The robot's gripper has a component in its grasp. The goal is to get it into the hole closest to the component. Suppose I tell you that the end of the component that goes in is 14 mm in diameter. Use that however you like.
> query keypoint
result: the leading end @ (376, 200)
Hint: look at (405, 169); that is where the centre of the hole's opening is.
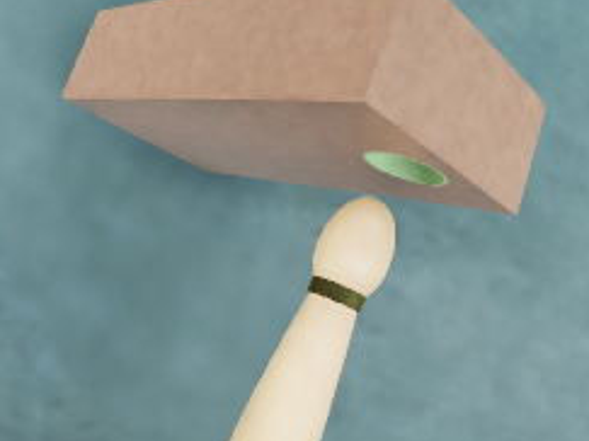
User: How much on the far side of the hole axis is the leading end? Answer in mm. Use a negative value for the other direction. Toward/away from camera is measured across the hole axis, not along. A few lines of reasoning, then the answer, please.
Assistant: Leading end at (376, 200), hole at (405, 169)
Gap along the axis ≈ 5.3 mm
Pushed straight in, it lands at (384, 173)
Its miss has a component of 10.8 px away from the camera
Scale that way ≈ 1.28 px/mm
Offset = 10.8 / 1.28 = 8.4 mm
So: 8.4
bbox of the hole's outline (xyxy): [366, 153, 444, 184]
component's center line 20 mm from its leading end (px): (335, 297)
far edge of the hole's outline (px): (401, 177)
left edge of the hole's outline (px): (366, 156)
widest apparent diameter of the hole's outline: 82 px
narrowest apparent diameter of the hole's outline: 20 px
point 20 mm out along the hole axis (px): (371, 275)
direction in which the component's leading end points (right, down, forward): [0.37, -0.90, 0.21]
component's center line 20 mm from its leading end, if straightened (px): (344, 301)
